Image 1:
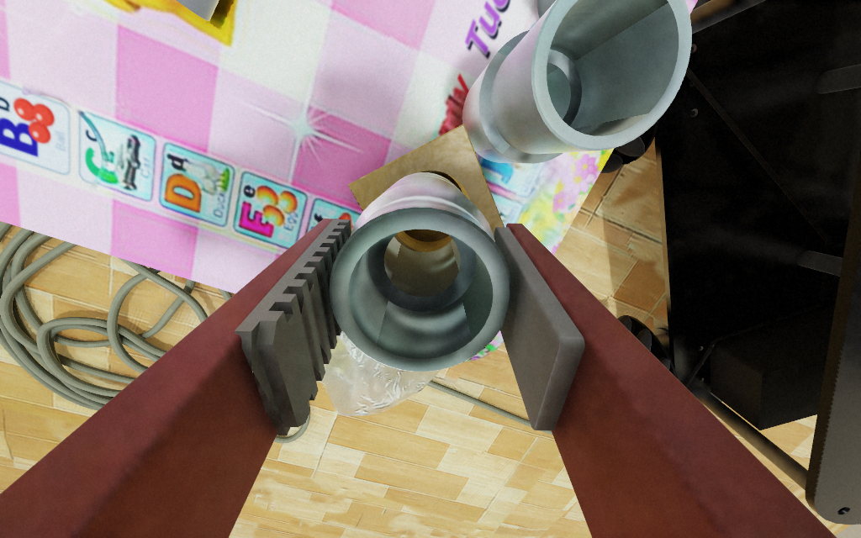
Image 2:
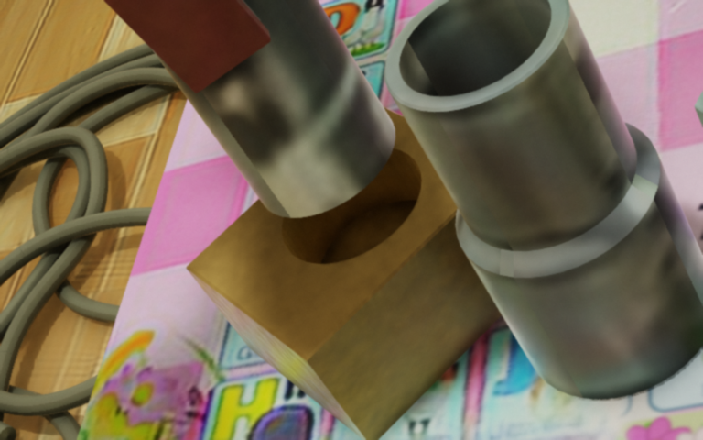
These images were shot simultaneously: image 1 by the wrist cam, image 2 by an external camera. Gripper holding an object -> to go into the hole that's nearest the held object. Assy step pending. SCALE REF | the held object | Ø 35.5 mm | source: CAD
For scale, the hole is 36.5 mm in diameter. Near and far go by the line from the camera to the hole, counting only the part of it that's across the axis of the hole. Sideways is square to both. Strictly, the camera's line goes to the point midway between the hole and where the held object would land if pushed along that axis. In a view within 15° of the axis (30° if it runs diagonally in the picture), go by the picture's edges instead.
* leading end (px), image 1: (424, 218)
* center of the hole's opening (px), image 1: (431, 213)
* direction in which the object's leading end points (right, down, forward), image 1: [-0.01, -0.36, 0.93]
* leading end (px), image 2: (326, 161)
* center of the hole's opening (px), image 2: (350, 203)
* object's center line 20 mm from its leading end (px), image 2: (285, 99)
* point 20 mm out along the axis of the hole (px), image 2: (312, 145)
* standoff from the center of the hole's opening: 0.012 m
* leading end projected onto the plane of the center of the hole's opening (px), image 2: (348, 194)
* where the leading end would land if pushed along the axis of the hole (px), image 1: (423, 213)

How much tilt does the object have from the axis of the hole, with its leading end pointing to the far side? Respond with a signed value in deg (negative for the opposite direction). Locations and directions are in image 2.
-2

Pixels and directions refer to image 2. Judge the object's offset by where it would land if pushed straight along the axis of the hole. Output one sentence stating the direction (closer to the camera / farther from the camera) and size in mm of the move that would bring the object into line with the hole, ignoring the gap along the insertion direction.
Move it 3 mm closer to the camera.

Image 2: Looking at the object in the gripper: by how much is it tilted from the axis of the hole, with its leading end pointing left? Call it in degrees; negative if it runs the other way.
0

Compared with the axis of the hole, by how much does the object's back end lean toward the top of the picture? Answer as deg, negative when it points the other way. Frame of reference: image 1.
-1

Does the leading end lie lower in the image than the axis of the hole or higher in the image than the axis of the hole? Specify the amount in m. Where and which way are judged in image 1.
0.000 m
